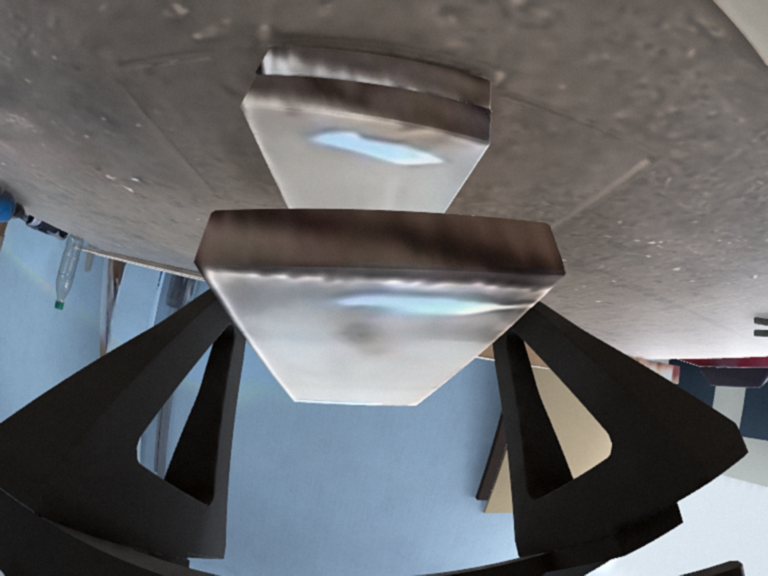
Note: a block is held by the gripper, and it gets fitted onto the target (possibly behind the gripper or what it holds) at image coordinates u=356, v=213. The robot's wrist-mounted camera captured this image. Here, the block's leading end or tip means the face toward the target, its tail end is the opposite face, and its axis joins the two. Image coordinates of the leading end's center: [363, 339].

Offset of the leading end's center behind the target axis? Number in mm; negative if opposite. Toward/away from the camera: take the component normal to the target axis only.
-17.5
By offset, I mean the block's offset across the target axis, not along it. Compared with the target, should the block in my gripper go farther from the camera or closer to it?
It should go farther from the camera.
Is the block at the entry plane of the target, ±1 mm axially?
no
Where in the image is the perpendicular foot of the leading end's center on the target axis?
[330, 332]
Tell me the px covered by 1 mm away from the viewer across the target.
0.7
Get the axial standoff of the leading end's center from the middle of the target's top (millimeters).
59.1 mm
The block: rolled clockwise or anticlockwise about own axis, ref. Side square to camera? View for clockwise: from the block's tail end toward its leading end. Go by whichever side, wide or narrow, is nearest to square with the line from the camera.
clockwise
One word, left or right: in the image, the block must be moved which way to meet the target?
left
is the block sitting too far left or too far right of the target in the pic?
too far right
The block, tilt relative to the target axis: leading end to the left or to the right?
left
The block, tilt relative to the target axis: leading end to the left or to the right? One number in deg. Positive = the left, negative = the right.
9
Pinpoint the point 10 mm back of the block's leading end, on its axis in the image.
[362, 362]
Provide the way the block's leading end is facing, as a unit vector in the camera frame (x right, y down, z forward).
[-0.01, -0.87, 0.49]
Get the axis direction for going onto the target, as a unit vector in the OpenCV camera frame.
[0.19, -0.97, 0.16]
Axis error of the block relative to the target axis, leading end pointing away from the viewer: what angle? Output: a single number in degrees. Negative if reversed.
21
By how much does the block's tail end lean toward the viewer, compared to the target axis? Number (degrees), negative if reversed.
21
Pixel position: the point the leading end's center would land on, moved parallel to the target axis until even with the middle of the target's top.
[390, 206]
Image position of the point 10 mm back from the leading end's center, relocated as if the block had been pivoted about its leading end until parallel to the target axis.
[358, 363]
